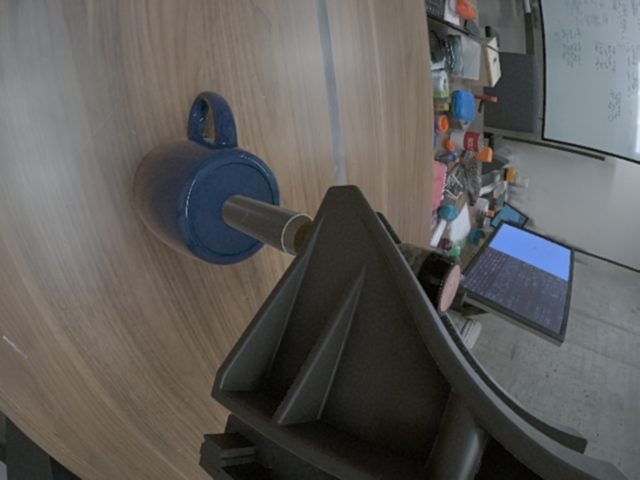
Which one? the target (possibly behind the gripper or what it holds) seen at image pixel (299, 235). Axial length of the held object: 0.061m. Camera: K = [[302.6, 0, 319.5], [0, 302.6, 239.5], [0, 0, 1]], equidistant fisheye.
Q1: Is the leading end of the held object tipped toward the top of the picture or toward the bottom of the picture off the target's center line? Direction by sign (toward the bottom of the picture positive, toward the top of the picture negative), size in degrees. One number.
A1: 2

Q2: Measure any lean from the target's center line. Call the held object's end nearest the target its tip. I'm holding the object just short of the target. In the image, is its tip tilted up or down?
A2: Down

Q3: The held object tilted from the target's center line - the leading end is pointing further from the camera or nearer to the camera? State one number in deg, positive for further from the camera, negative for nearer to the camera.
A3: -1

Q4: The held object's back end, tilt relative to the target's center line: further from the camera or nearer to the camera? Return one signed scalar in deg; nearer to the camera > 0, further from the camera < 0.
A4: -1

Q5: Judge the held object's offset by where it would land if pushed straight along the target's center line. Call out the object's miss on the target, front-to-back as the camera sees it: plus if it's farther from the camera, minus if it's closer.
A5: -2.2 mm

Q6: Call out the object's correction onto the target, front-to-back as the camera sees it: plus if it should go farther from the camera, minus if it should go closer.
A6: +2.2 mm

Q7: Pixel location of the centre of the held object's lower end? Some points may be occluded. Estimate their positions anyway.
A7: (307, 239)

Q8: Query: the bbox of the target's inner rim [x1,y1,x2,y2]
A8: [283, 215, 315, 255]

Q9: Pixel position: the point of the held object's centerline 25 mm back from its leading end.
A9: (356, 256)

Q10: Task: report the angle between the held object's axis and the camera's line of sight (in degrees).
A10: 46°

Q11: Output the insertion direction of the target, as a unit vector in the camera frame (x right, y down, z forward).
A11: [-0.69, -0.26, 0.67]

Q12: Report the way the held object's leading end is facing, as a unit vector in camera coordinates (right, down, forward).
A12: [-0.71, -0.24, 0.66]

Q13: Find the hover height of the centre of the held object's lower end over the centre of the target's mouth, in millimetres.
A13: 7.4 mm

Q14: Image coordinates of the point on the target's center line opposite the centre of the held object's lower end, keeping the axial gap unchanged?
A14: (311, 240)

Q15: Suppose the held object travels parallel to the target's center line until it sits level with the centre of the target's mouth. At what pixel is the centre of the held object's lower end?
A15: (296, 234)

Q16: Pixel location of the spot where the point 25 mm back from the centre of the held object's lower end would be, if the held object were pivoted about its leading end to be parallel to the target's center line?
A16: (355, 258)
